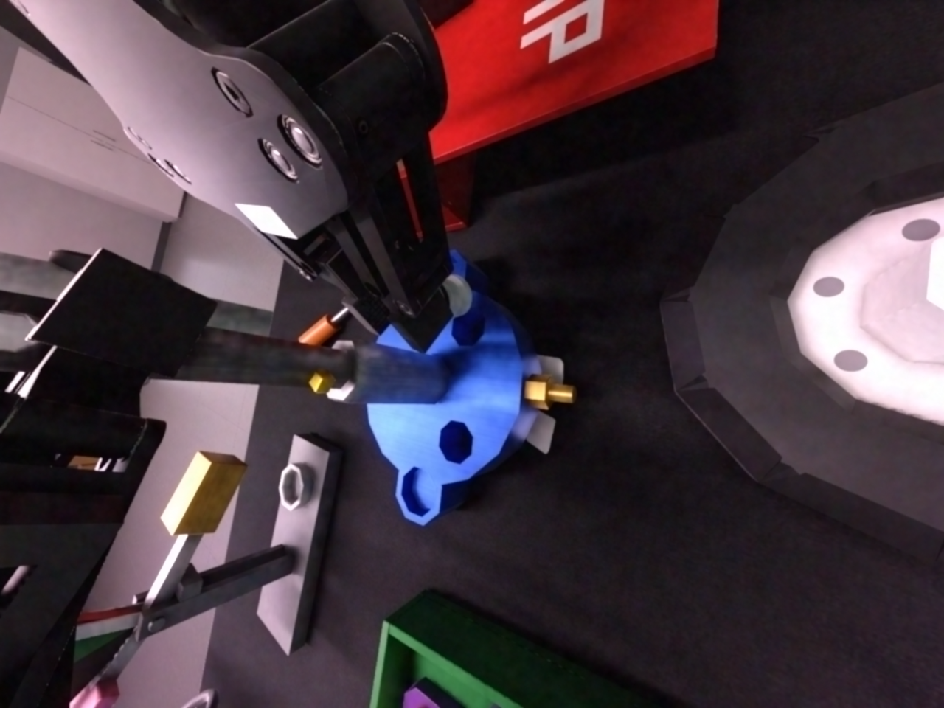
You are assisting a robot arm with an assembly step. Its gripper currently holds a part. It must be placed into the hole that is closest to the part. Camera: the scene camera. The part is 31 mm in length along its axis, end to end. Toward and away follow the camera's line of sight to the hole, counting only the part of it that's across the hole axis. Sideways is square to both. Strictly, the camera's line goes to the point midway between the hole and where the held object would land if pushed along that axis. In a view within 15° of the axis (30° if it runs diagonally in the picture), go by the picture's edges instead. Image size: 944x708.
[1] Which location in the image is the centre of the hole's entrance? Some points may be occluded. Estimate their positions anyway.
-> [467, 326]
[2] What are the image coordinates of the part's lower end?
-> [457, 295]
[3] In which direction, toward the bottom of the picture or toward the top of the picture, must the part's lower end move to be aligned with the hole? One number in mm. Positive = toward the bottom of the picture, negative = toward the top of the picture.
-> 11.3
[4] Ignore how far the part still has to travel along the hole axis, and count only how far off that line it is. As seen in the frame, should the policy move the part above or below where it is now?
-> Below
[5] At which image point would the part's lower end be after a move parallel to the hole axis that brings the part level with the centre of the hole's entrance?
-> [473, 303]
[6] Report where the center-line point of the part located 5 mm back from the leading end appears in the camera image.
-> [450, 296]
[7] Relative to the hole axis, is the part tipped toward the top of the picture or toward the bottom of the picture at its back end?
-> down
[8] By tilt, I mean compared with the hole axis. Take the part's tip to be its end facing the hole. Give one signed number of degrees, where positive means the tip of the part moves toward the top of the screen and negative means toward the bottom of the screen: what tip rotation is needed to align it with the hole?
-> -26.2
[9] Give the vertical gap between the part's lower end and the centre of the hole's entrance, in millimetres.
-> 13.0
